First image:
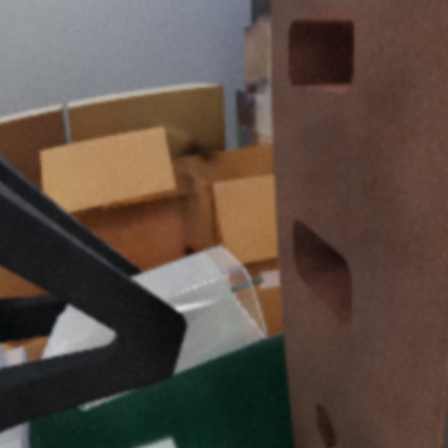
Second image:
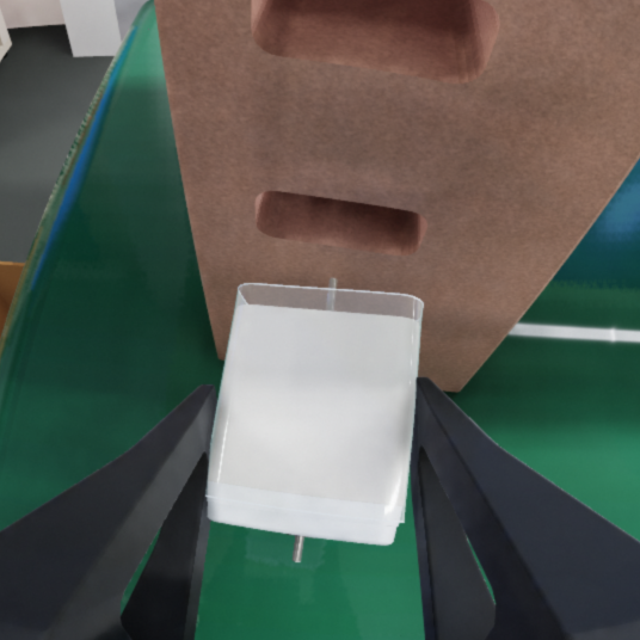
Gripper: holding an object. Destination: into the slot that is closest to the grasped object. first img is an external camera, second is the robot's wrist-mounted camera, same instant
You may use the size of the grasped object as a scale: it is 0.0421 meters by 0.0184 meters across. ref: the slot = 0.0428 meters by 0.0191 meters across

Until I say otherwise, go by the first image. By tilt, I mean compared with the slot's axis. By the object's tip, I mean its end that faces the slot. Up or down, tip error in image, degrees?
Up 8°
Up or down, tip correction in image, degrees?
Down 8°
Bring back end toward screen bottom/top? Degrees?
Toward screen top, 8°
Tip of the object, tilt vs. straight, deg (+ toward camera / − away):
3°
